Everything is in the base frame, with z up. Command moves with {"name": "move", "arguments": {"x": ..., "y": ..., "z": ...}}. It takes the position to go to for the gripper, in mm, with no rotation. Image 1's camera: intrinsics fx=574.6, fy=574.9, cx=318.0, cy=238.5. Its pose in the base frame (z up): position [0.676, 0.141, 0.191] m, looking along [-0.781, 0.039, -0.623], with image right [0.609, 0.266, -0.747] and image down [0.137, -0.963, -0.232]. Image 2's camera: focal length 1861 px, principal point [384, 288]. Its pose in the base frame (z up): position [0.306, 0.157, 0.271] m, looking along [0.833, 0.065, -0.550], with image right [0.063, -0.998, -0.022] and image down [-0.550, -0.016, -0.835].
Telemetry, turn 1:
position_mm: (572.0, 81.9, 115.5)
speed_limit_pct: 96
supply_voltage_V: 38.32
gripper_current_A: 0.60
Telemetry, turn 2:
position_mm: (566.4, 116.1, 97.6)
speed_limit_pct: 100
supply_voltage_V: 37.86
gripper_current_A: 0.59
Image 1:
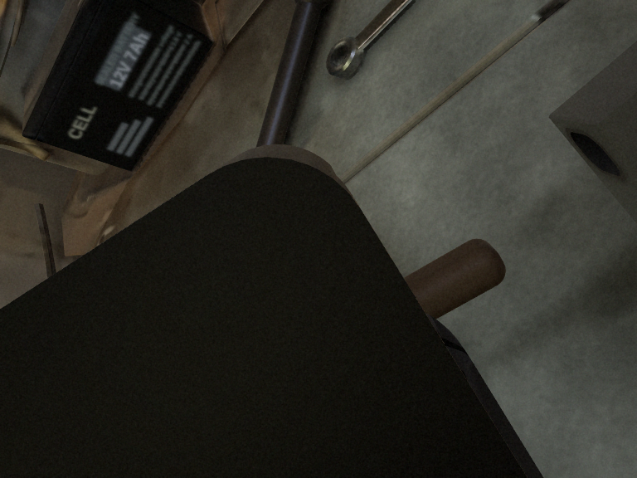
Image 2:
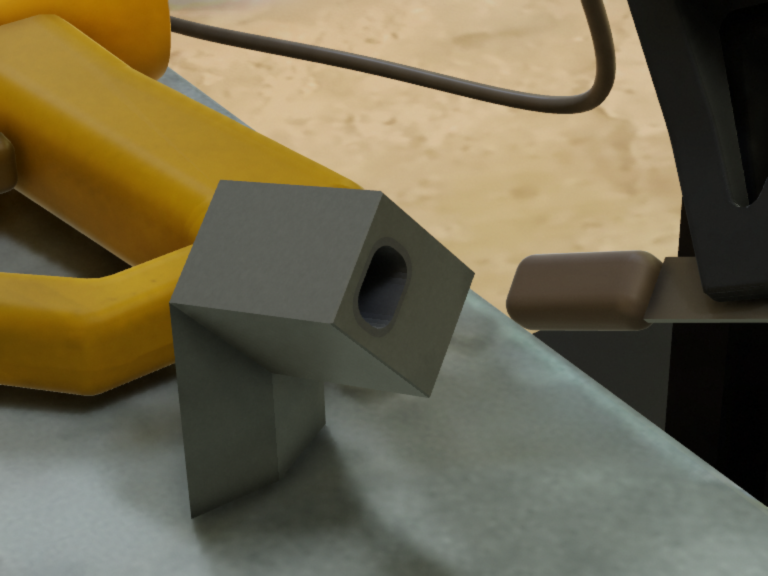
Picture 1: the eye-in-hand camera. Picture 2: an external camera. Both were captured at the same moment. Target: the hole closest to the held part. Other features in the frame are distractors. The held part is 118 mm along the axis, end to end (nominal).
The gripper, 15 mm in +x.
{"name": "move", "arguments": {"x": 581.4, "y": 116.1, "z": 97.6}}
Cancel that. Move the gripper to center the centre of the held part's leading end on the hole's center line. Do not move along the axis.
{"name": "move", "arguments": {"x": 562.8, "y": 118.5, "z": 98.0}}
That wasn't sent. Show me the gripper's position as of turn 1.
(572.0, 81.9, 115.5)
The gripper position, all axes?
(566.4, 116.1, 97.6)
